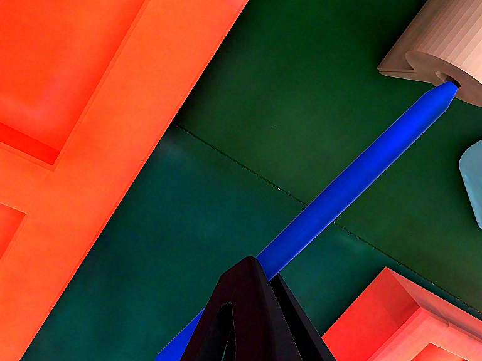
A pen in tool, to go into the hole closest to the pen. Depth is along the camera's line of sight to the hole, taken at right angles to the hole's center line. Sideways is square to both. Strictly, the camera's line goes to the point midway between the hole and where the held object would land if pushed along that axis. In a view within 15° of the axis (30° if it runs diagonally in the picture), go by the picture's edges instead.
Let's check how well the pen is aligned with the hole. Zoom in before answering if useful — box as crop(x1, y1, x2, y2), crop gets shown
crop(332, 40, 482, 190)
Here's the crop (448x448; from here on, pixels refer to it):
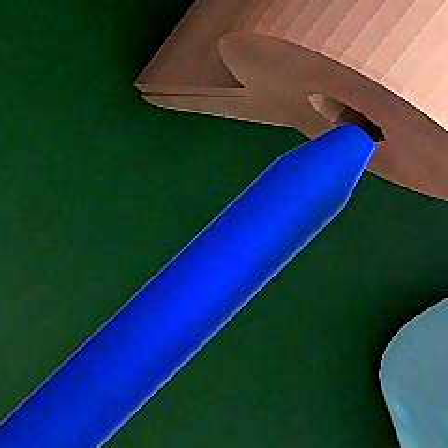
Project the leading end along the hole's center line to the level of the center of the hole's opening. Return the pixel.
(384, 104)
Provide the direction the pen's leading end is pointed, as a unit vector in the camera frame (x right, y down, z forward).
[0.64, -0.71, -0.28]
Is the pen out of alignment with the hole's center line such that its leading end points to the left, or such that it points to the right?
Right
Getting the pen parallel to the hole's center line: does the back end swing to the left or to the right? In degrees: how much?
Right, 7°
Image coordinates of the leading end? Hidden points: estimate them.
(359, 134)
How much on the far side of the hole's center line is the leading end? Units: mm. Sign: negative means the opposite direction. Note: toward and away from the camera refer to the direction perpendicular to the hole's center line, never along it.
-9
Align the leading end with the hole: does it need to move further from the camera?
Yes
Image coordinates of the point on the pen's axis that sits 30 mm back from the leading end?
(88, 397)
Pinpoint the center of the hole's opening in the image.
(346, 118)
